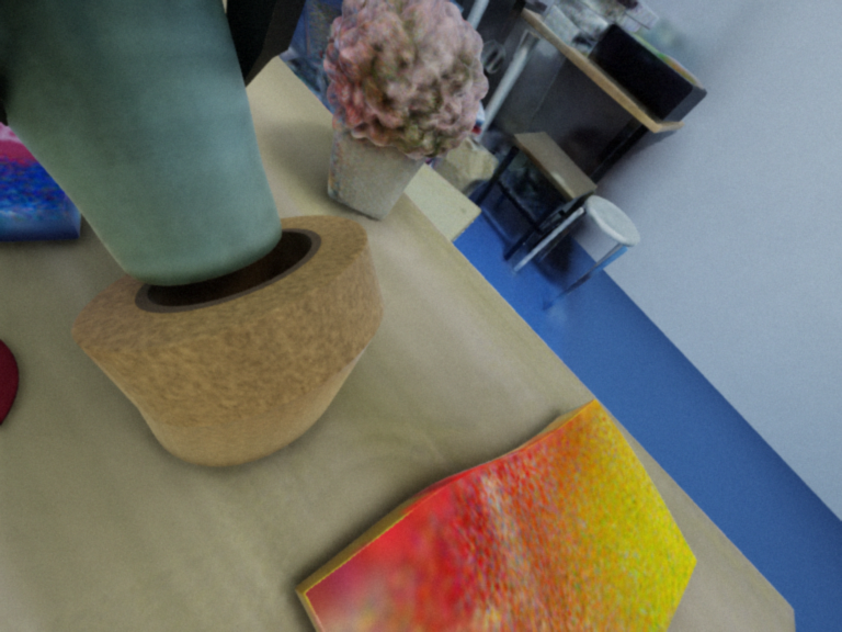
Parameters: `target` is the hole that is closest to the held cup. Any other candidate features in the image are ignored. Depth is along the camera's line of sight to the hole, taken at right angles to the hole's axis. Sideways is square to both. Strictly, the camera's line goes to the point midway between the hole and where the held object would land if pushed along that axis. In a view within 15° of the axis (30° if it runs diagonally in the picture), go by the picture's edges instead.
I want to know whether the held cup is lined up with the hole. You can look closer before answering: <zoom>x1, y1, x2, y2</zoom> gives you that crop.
<zoom>0, 0, 510, 510</zoom>
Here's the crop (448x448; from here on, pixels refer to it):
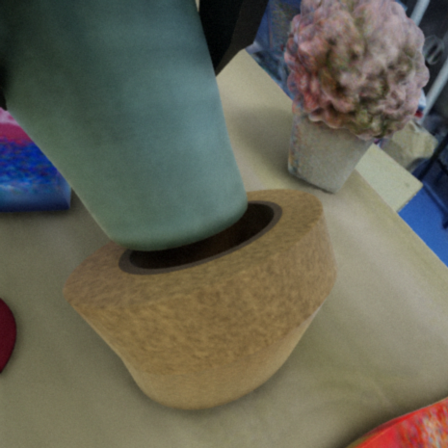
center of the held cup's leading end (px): (187, 222)
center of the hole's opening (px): (206, 230)
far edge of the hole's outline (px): (196, 214)
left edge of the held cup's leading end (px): (119, 242)
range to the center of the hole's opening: 17.7 cm
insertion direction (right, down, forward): [0.16, 0.81, 0.56]
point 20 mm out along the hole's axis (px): (187, 192)
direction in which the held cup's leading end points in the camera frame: [0.09, 0.80, 0.59]
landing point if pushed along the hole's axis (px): (190, 226)
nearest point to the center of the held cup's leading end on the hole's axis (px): (204, 225)
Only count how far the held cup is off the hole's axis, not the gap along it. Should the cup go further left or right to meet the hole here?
right
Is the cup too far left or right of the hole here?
left
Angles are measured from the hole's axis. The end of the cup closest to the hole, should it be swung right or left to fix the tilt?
It should be swung right.
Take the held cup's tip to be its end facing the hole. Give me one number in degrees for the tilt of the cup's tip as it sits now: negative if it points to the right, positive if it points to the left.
+2°
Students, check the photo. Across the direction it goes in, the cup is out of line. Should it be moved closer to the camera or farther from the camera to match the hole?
Closer
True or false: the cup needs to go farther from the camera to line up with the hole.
False
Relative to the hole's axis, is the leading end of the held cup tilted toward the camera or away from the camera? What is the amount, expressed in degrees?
away, 3°
